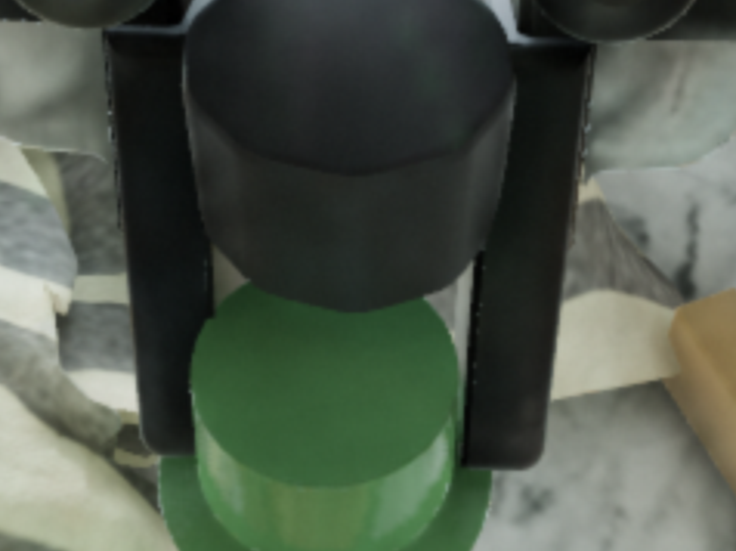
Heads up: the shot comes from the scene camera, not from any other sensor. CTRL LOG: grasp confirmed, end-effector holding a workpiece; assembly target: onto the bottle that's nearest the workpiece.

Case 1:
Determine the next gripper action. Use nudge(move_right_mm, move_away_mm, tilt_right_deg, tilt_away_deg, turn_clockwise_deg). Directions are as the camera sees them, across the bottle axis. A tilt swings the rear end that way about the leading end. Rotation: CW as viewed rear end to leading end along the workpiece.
nudge(-1.6, -11.3, 0, -1, 0)
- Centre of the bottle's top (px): (325, 366)
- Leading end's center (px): (348, 194)
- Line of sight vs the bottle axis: 32°
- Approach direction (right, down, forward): [-0.02, 0.60, 0.80]
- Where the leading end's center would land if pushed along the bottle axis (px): (347, 246)
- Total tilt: 1°
